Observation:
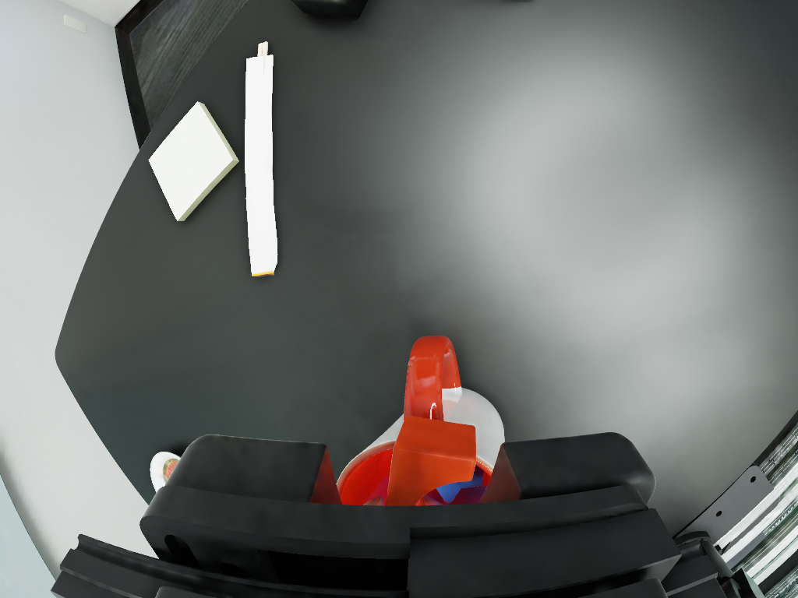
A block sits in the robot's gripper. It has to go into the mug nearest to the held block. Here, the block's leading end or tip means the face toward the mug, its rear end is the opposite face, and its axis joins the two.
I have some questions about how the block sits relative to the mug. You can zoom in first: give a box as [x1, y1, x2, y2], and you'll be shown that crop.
[250, 158, 690, 598]
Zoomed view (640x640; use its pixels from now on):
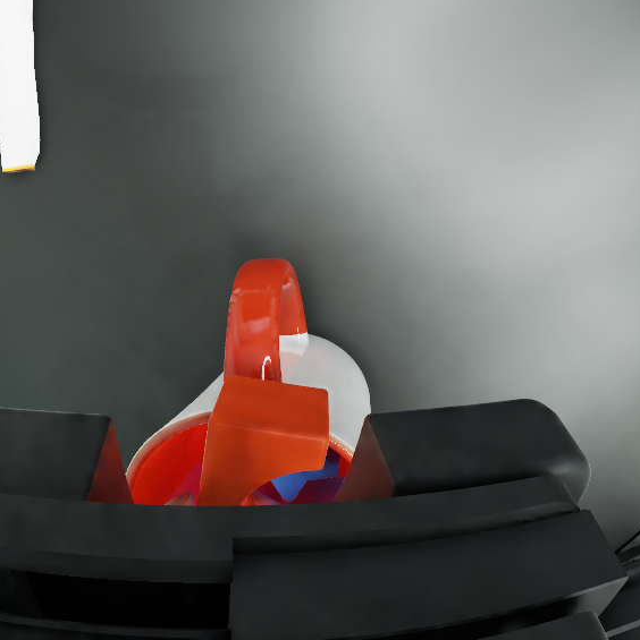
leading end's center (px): [262, 468]
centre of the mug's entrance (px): [250, 531]
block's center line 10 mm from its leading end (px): [259, 486]
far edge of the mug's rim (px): [218, 612]
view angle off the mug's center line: 38°
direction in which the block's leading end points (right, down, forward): [0.17, -0.11, 0.98]
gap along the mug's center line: 0.0020 m
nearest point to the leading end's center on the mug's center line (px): [249, 535]
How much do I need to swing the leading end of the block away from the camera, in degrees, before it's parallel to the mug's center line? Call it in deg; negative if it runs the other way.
0
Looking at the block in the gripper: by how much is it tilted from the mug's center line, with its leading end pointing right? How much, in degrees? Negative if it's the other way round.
-5
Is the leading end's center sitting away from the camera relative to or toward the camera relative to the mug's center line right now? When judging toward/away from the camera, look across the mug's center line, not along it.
toward
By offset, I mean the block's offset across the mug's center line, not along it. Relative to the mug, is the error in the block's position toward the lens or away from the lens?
Toward the lens
